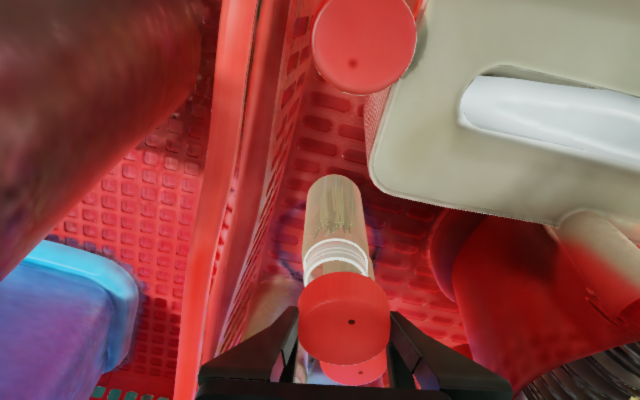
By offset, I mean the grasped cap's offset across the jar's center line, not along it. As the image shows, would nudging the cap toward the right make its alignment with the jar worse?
Yes

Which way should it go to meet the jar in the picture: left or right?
Left

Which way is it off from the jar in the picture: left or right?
Right

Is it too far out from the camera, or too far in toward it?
Too far in toward the camera, 8.8 mm.

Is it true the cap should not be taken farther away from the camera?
No
